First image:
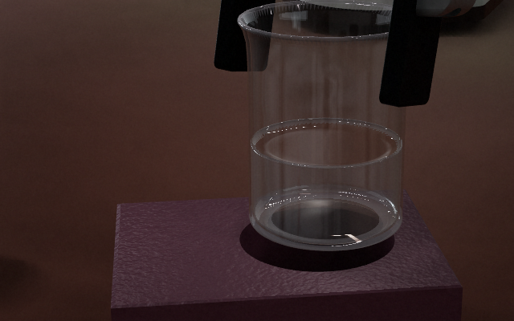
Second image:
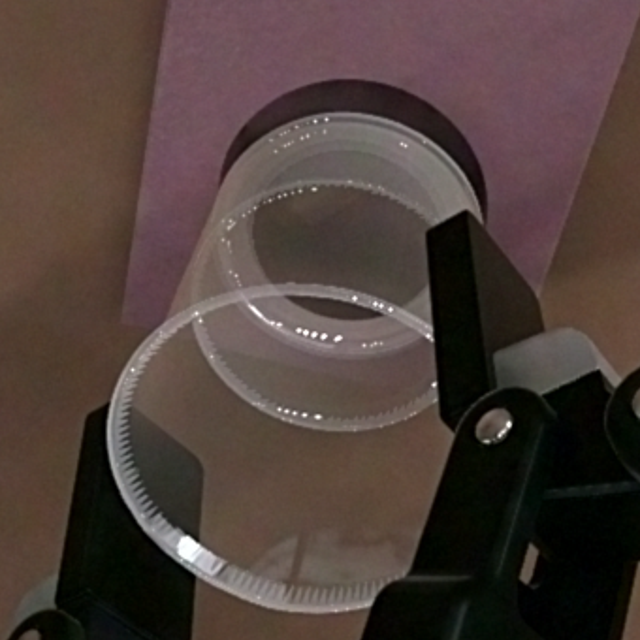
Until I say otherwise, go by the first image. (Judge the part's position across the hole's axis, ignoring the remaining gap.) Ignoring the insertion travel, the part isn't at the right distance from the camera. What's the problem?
It's too far from the camera.

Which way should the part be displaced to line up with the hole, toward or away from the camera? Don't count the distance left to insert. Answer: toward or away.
toward

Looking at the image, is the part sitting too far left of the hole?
No

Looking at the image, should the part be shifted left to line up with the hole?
Yes
